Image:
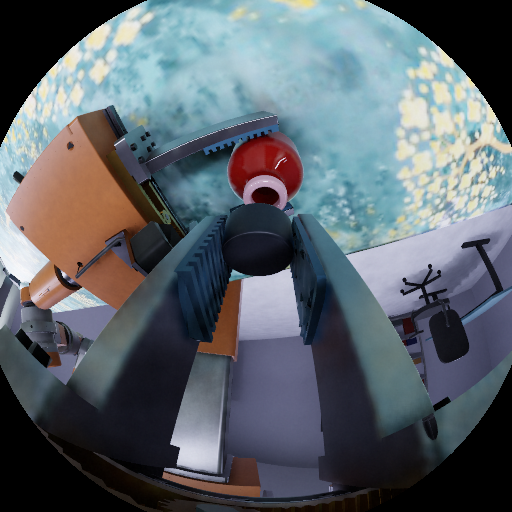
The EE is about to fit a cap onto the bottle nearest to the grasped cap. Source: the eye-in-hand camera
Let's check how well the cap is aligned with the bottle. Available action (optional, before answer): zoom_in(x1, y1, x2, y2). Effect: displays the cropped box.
zoom_in(170, 120, 310, 260)
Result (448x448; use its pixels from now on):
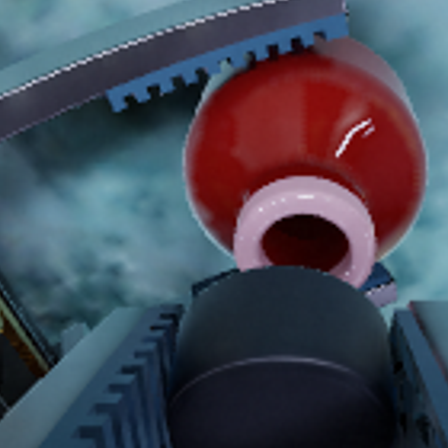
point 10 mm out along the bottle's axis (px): [303, 298]
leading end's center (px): [283, 350]
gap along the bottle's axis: 24 mm
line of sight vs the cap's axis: 44°
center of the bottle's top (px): [303, 256]

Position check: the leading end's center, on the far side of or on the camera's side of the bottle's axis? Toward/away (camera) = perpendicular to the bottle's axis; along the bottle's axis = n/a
camera's side

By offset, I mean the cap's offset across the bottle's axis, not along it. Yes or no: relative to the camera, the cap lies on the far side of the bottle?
No
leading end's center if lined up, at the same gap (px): [302, 368]
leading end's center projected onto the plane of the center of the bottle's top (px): [289, 239]
